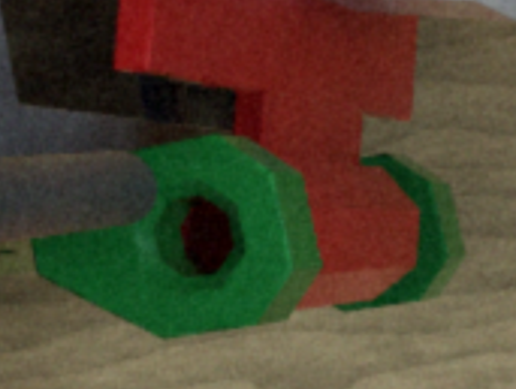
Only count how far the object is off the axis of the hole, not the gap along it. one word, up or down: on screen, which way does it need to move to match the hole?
down

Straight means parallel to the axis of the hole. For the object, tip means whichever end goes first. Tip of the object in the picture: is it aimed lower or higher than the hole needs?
higher

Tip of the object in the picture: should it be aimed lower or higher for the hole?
lower

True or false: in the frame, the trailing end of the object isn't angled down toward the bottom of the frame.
False

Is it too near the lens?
No

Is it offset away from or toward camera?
Away
